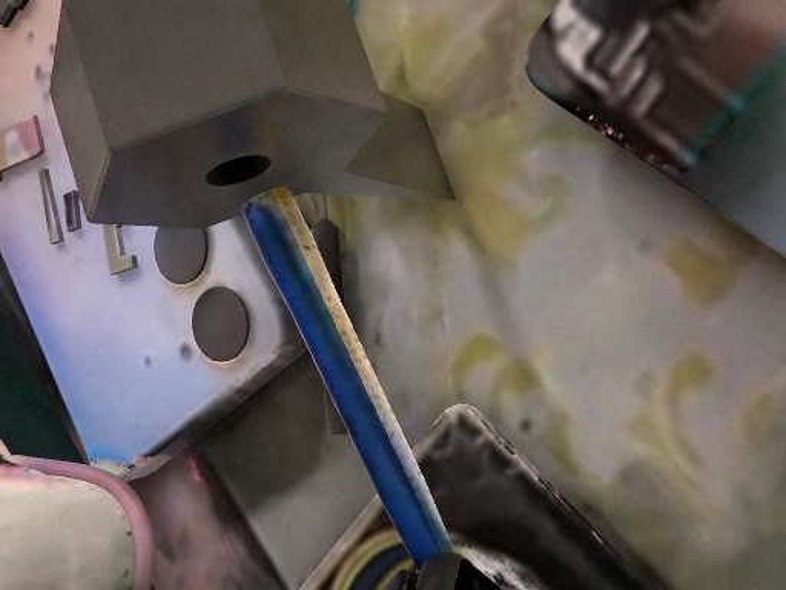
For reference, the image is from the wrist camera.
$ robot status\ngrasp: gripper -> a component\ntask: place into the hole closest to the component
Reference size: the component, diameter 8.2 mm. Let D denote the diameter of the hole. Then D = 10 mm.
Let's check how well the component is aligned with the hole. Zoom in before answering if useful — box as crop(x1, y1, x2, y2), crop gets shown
crop(160, 80, 450, 370)
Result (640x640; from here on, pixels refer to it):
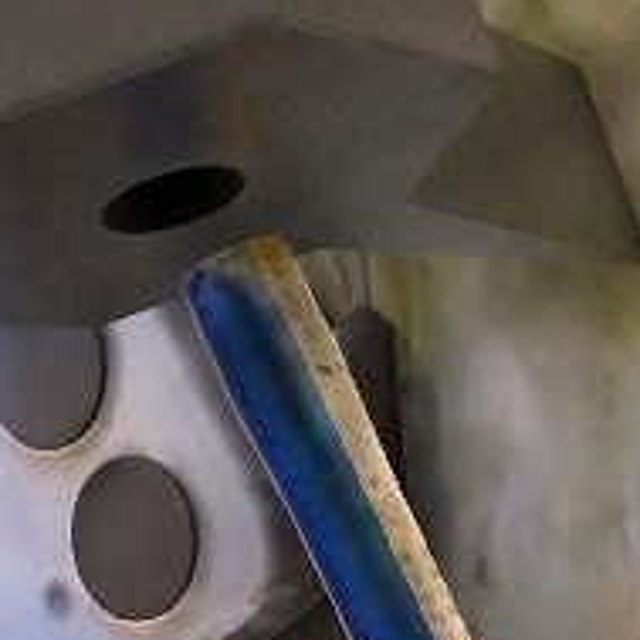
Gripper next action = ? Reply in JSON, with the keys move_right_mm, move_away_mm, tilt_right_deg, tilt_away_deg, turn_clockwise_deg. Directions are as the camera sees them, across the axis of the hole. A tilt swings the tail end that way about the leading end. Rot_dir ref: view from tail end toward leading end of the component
{"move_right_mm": -2.4, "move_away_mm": -6.9, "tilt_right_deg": -7, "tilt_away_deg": -3, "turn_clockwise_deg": 0}
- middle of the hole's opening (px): (174, 200)
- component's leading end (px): (232, 263)
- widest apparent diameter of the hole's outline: 151 px
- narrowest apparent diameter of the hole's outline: 54 px
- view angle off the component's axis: 74.6°
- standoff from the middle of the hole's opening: 3.1 mm
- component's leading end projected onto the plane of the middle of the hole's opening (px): (219, 223)
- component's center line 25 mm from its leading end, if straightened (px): (343, 599)
